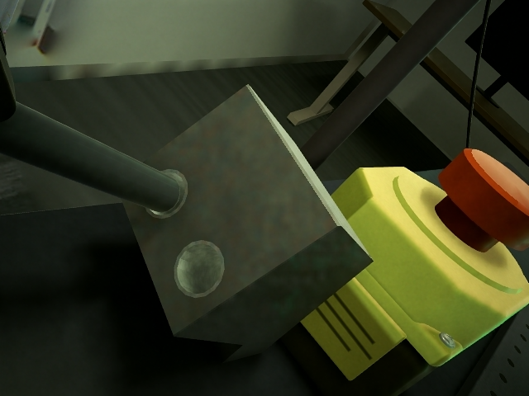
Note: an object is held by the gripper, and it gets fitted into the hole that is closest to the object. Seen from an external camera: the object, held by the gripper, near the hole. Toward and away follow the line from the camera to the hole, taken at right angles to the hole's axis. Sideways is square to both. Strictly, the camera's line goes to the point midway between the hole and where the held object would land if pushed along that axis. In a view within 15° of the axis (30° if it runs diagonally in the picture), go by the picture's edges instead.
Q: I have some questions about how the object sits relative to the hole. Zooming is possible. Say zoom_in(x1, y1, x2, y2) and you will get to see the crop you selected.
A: zoom_in(90, 80, 270, 260)
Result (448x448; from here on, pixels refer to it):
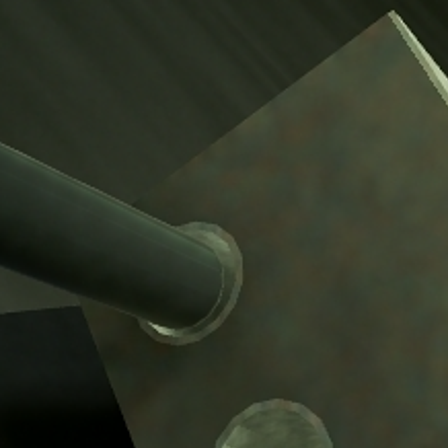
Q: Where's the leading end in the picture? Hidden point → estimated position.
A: (194,288)
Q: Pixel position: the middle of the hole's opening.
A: (186,282)
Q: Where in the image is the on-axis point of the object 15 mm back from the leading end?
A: (104,250)
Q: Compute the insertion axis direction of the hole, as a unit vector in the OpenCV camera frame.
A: [0.39, 0.32, 0.86]
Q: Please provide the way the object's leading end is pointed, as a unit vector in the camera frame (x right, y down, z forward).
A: [0.47, 0.27, 0.84]
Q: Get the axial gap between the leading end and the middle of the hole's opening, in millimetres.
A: 6
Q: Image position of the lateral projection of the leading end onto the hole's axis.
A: (158,266)
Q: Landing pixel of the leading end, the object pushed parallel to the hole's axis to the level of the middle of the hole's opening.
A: (221,304)
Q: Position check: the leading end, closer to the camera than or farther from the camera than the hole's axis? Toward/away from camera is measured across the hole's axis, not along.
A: closer
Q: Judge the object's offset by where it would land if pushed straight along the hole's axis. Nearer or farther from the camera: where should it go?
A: farther
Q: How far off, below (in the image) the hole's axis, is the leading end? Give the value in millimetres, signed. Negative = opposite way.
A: 0
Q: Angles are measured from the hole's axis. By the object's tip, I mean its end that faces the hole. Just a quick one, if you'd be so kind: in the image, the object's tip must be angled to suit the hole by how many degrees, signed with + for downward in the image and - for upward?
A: +5°
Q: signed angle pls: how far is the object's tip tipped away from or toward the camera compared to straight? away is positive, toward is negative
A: -3°
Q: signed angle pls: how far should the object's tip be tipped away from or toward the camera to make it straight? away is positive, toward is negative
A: +3°
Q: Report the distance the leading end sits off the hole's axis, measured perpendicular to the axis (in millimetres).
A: 7
